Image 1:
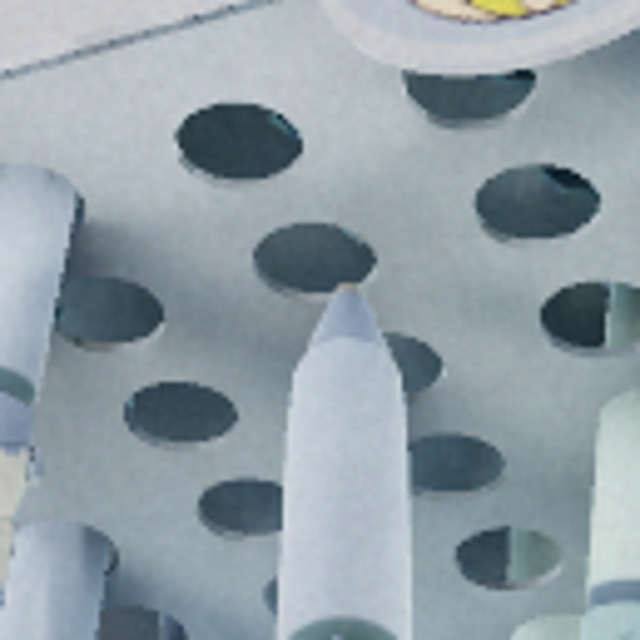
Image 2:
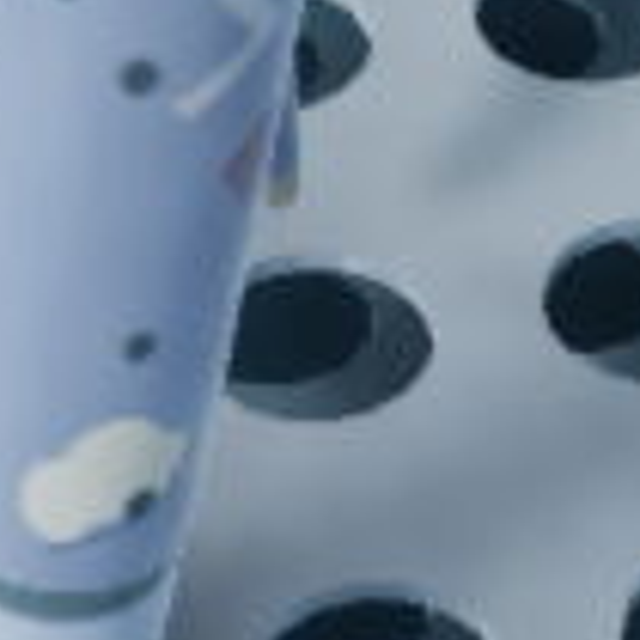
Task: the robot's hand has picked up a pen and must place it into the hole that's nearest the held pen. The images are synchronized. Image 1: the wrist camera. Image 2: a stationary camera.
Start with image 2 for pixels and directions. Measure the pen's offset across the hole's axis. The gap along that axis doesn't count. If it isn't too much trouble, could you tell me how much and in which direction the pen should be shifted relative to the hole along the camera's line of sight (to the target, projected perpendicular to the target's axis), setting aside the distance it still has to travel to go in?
3.9 mm toward the camera
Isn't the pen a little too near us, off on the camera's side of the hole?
No
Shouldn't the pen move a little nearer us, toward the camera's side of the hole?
Yes
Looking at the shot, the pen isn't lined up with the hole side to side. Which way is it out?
Left
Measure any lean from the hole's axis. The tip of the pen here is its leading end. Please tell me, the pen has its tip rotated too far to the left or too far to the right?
Too far to the right.
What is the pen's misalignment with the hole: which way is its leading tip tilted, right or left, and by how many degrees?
Right, 15 degrees
